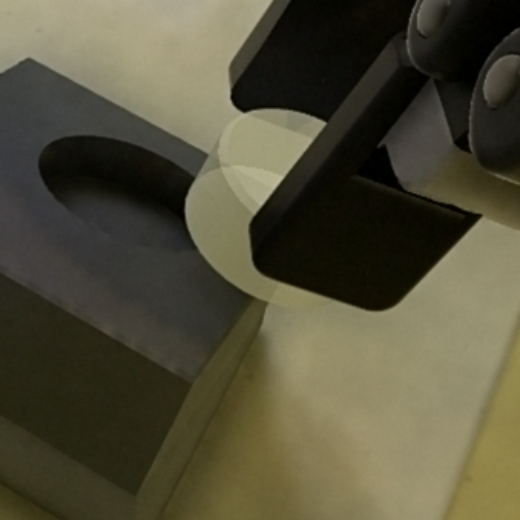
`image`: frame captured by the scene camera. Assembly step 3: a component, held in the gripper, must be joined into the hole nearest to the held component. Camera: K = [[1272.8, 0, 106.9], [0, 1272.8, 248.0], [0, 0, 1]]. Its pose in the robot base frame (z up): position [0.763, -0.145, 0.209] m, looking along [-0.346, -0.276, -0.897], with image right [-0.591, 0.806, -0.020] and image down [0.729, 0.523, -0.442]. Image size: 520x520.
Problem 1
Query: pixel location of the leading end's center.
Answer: (271, 234)

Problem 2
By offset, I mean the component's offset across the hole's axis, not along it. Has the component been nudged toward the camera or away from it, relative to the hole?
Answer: Toward it

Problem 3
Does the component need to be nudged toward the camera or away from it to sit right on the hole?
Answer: Away from it

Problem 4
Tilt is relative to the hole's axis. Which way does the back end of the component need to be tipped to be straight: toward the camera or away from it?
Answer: The back end needs to be tipped away from the camera.

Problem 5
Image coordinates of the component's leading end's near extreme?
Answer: (246, 292)

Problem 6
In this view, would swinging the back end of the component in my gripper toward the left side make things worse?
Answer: No

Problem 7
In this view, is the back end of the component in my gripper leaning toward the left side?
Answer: No

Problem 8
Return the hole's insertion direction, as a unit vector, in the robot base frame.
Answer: [0.59, 0.00, -0.80]

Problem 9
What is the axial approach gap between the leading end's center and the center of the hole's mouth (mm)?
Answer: 6.1 mm

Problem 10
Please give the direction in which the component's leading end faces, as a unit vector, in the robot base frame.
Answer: [0.42, -0.13, -0.90]

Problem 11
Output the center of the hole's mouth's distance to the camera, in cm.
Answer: 19.4 cm

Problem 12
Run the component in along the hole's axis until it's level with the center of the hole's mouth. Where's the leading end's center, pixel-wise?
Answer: (254, 266)

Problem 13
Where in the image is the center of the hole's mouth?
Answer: (132, 190)

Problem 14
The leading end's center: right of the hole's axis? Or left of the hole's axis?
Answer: right

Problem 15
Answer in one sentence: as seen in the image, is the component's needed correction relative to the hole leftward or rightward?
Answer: Its needed correction is leftward.

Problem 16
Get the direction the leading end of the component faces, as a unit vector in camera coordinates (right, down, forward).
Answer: [-0.33, 0.64, 0.69]
